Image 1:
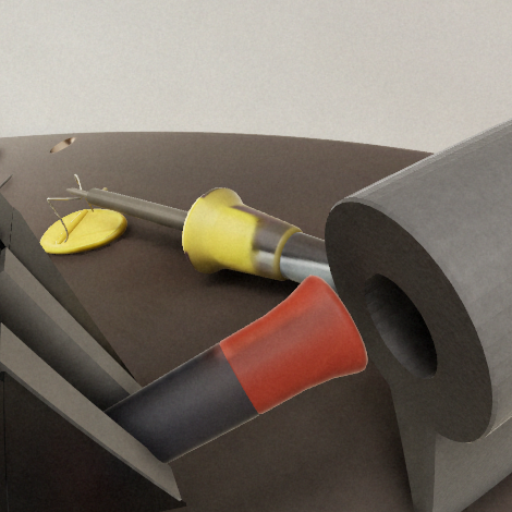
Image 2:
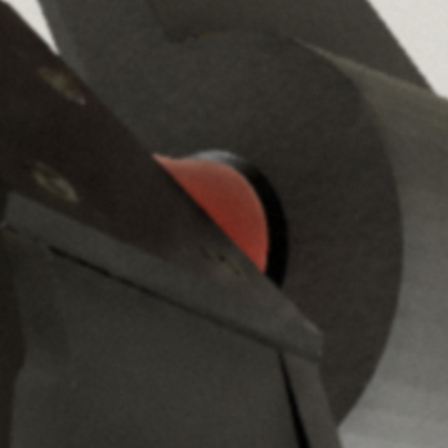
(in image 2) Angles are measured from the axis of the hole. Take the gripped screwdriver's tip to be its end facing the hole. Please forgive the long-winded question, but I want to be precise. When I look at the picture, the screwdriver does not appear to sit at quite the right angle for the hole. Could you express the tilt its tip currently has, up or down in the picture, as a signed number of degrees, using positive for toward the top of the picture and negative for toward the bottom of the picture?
-5°
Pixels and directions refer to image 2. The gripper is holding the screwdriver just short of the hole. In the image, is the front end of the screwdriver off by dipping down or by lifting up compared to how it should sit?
down
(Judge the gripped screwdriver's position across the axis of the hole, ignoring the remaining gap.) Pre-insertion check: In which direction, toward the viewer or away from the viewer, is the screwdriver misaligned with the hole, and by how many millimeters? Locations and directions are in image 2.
Toward the viewer, 5.5 mm
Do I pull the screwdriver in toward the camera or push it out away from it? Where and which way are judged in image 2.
Push it out away from the camera, 5.5 mm.
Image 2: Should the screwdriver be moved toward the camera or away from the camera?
away from the camera
